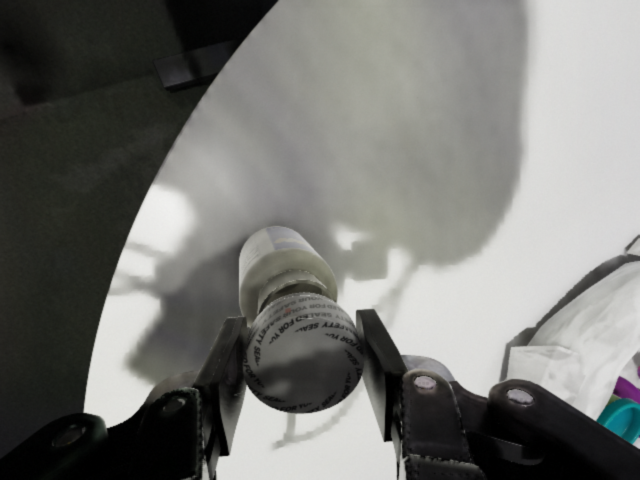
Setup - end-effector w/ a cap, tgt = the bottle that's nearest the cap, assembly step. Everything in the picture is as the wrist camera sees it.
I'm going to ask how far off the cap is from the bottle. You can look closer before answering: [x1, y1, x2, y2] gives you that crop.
[220, 210, 400, 390]
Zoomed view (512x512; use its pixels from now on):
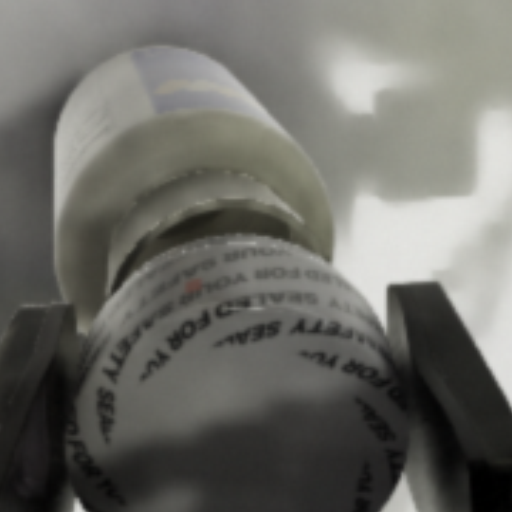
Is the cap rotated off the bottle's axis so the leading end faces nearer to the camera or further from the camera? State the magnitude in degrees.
Nearer, 3°
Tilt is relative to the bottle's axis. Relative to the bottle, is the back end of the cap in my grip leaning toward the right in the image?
No
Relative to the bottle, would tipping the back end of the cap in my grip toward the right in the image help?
Yes
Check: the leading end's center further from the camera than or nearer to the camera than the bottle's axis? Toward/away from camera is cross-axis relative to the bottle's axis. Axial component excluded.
Further
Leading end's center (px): (236, 356)
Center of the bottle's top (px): (225, 310)
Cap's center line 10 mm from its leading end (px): (237, 408)
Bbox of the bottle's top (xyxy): [106, 200, 336, 415]
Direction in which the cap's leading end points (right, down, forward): [-0.07, -0.34, 0.94]
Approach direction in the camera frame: [-0.26, -0.22, 0.94]
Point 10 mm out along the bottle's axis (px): (240, 346)
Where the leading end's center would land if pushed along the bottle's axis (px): (225, 329)
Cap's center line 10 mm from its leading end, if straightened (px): (253, 398)
